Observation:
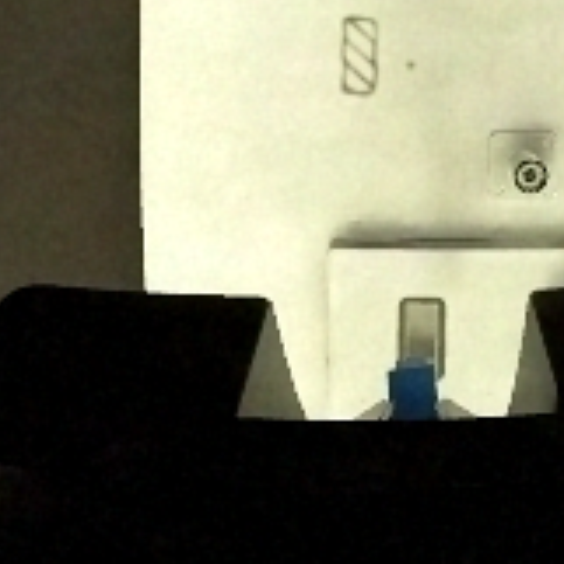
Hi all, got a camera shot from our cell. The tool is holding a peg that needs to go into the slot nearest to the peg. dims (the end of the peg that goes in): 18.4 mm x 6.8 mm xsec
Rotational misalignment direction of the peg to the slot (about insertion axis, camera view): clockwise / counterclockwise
counterclockwise
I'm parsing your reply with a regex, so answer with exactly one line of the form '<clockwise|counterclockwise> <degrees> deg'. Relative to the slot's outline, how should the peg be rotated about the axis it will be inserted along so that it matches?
clockwise 8 deg
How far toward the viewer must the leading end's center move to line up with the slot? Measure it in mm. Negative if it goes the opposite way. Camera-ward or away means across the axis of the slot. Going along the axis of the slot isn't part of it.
0
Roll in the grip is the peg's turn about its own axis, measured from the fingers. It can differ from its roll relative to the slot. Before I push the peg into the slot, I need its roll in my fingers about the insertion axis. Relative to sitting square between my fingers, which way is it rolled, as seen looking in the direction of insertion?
Counterclockwise
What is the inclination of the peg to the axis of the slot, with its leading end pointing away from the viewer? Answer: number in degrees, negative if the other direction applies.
4
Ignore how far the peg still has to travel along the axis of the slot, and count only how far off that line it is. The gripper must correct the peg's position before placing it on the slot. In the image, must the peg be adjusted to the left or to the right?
To the right
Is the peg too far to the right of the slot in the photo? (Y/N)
N
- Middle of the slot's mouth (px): [421, 340]
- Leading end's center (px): [415, 396]
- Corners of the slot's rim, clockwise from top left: [407, 305], [437, 305], [435, 373], [406, 373]
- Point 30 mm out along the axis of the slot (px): [423, 388]
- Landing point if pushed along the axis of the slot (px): [415, 339]
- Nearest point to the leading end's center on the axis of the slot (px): [423, 396]
